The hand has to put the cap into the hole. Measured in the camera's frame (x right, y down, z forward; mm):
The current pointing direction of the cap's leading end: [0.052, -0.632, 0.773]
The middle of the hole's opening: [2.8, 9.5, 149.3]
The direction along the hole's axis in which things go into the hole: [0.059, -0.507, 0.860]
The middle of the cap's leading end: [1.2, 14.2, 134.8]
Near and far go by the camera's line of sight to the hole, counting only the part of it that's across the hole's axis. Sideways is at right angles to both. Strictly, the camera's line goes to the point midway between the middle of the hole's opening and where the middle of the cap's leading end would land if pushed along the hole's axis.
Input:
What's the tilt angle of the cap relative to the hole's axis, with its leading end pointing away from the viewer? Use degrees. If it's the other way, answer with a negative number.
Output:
-9
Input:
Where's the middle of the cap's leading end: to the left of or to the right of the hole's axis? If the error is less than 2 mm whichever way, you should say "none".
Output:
none
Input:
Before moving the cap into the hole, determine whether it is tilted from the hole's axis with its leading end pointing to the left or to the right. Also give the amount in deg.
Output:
1 degree left
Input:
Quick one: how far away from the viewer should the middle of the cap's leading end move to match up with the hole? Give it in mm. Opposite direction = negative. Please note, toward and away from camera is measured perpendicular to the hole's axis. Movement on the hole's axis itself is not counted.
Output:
3
